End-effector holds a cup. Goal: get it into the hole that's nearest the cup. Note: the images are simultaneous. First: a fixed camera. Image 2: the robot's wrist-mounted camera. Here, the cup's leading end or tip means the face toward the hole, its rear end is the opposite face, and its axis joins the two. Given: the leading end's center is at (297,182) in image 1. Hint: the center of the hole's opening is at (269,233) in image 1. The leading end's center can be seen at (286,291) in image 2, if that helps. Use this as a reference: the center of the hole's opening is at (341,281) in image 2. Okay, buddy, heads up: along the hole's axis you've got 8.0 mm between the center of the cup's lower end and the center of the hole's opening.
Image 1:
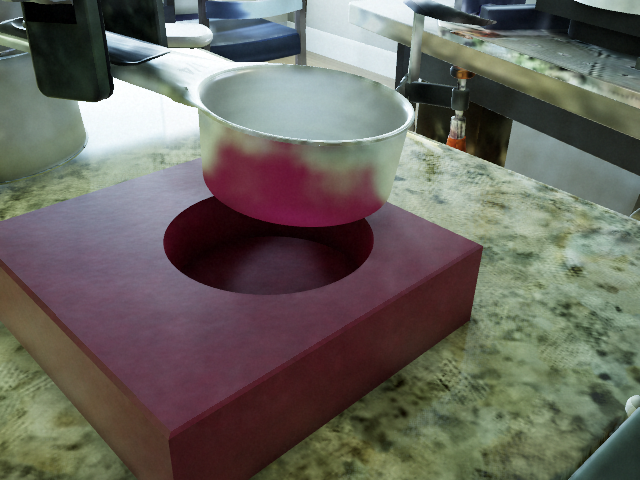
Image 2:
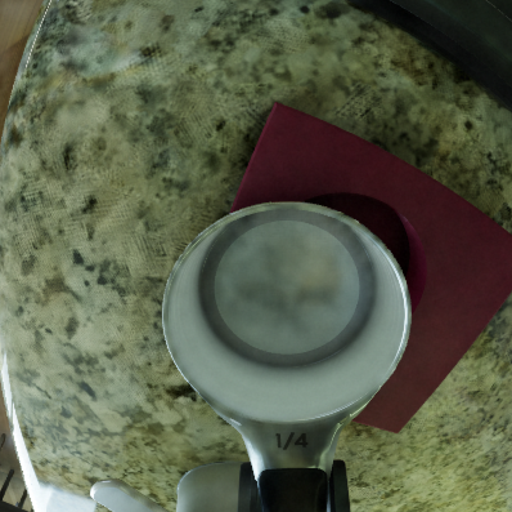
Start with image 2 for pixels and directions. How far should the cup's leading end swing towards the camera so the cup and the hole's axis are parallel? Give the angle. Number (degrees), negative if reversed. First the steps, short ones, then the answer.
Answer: If it were straight, the cup would be seen about 26° from end-on
It's seen about 21° from end-on
Its rear end leans 26 - 21 = 5° towards the camera, so its leading end points away from the camera
Final answer: 5
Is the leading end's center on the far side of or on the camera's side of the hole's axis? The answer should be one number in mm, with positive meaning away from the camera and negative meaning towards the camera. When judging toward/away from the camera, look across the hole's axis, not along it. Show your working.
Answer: Image 2: leading end at (286,291), hole at (341,281)
Image 1: leading end at (297,182), hole at (269,233)
Let g be the gap along the axis, d the offset away from image 2's camera, and s the offset to the right in image 2
s ≈ -17.0 mm
In image 2 it looks -2.8 mm out along the axis: 0.44 g + 0.89 d + 0.15 s = -2.8
In image 1 it looks 14.7 mm out along the axis: 0.86 g + 0.13 d - 0.49 s = 14.7
Solving: g = 8.1 mm, d = -4.3 mm
Final answer: -4.3
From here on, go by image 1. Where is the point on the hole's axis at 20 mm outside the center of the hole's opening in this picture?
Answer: (268,167)
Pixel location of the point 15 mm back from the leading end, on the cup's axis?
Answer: (301,134)
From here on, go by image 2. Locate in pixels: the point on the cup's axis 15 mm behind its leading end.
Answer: (286,312)
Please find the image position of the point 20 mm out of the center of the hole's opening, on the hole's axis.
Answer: (352,311)
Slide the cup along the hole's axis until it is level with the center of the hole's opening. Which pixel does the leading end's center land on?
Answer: (286,280)
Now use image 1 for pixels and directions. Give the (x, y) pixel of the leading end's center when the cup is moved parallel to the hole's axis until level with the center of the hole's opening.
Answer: (297,207)
